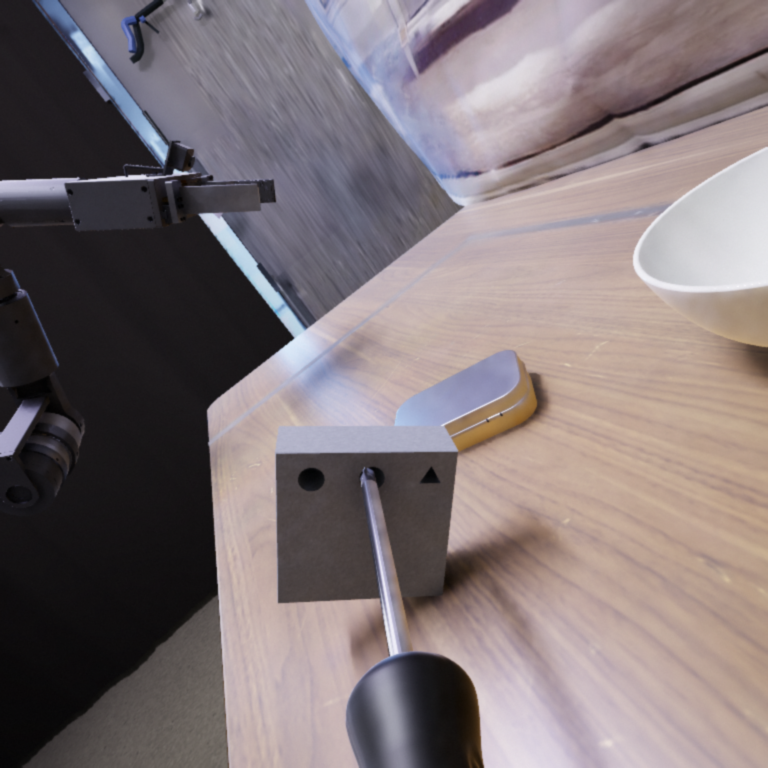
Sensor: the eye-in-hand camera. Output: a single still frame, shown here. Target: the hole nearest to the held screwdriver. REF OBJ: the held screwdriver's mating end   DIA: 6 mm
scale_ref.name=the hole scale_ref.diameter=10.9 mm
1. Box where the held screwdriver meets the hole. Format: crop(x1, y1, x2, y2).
crop(310, 410, 410, 510)
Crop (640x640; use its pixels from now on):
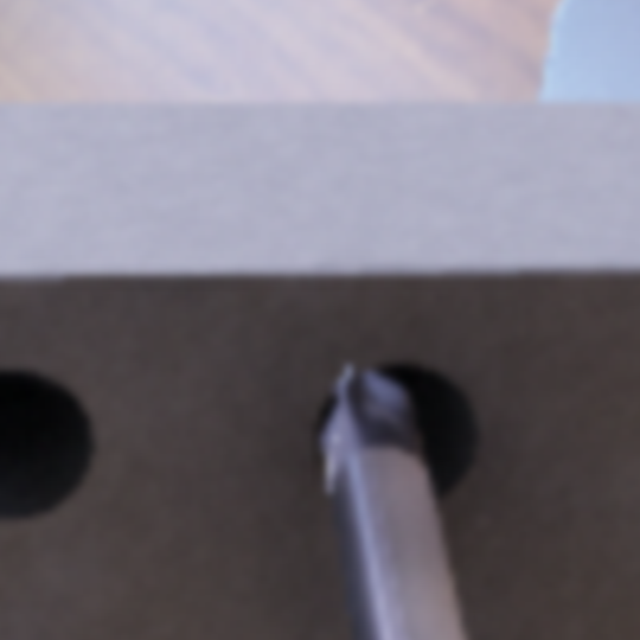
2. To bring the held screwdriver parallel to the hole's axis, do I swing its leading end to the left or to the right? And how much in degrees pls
0 deg
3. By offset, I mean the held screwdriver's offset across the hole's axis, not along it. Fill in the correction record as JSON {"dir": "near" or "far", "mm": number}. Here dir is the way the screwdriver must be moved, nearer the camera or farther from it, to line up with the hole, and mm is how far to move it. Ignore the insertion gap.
{"dir": "far", "mm": 7.7}
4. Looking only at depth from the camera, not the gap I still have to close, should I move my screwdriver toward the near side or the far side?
Toward the far side.
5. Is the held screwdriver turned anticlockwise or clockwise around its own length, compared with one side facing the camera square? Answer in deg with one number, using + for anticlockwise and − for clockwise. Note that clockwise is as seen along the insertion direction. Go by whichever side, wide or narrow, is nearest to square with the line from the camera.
-23
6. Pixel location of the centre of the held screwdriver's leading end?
[359, 378]
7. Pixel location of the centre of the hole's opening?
[395, 439]
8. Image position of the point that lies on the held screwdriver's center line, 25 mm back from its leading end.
[397, 589]
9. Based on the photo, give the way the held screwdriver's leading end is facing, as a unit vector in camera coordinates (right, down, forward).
[-0.12, -0.33, 0.94]
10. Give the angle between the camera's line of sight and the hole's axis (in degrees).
30 deg
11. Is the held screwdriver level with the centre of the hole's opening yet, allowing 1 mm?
No
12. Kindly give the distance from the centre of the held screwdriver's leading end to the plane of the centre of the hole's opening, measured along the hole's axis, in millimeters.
5.0 mm
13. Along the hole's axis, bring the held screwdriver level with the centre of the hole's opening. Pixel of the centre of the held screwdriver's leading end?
[351, 341]
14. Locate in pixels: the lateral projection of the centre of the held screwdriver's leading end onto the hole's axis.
[403, 478]
